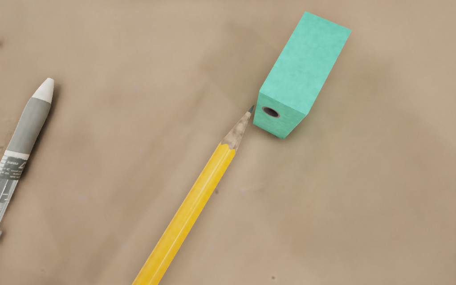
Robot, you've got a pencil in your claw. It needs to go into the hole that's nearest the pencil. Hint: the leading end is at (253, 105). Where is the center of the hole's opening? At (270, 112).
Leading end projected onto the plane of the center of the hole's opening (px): (254, 103)
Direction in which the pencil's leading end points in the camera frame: [0.51, -0.84, 0.20]
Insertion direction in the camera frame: [0.50, -0.86, 0.14]
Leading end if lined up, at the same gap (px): (269, 114)
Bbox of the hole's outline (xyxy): [263, 107, 278, 116]
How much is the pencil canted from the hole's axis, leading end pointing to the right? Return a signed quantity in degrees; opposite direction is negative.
1
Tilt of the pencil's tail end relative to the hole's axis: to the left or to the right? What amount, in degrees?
1° left
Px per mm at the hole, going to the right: 2.6
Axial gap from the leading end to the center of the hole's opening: 0.8 mm
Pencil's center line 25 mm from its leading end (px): (220, 159)
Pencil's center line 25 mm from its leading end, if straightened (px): (221, 160)
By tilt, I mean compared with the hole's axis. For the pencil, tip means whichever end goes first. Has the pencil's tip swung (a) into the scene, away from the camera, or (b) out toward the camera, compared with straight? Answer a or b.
a
